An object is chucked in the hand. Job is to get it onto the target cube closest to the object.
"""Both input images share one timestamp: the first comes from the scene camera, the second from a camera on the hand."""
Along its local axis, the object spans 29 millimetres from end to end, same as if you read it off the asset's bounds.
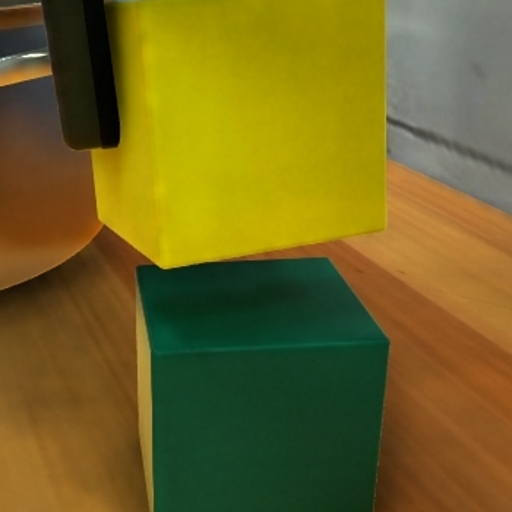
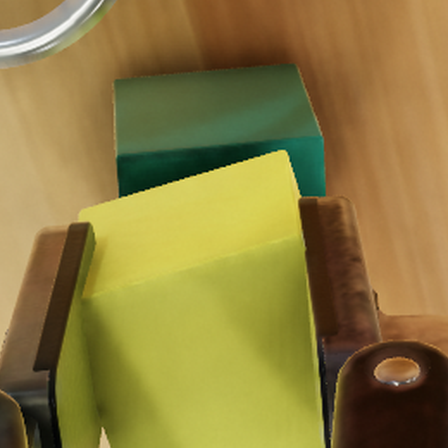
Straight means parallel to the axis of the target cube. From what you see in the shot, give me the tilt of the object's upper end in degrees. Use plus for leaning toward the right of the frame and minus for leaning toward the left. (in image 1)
-4°

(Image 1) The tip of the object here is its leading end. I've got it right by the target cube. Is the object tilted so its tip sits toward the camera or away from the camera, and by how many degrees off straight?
Tip toward the camera, 5°

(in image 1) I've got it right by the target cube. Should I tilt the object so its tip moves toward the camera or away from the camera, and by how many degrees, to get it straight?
Tip away from the camera, 5°

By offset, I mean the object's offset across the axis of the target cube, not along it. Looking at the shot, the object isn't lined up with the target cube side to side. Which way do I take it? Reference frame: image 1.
Right

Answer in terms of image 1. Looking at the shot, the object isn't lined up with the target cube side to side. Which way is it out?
Left
